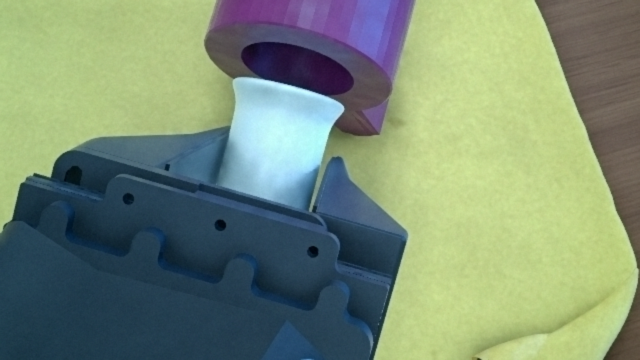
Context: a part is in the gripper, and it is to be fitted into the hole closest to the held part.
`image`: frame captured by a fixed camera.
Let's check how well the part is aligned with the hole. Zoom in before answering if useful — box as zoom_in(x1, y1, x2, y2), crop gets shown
zoom_in(150, 0, 390, 240)
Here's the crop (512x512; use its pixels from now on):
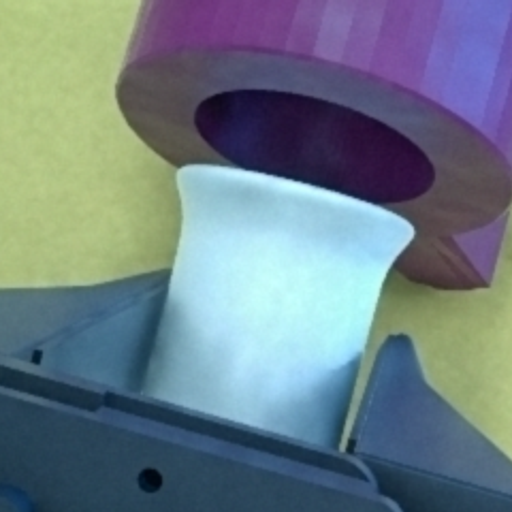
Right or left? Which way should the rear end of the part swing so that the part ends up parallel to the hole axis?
left
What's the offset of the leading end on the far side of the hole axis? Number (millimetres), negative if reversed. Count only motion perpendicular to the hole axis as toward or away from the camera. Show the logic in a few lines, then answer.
Leading end at (297, 195), hole at (314, 148)
Gap along the axis ≈ 6.4 mm
Pushed straight in, it lands at (311, 148)
Its miss has a component of 1.2 px away from the camera
Scale that way ≈ 3.12 px/mm
Offset = 1.2 / 3.12 = 0.4 mm
Final answer: 0.4
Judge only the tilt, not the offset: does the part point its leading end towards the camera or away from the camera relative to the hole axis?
towards
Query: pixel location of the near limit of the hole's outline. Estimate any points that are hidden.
(327, 100)
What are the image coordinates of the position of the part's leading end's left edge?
(179, 165)
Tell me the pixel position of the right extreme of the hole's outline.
(434, 182)
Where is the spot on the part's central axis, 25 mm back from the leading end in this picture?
(247, 394)
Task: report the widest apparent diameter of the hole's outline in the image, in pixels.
250 px
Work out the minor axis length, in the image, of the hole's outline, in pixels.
95 px
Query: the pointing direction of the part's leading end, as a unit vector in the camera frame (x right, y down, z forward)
[0.24, -0.97, 0.07]
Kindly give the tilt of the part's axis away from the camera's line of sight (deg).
83°
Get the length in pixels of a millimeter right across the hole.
8.2
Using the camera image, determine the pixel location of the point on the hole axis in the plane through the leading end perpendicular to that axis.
(300, 195)
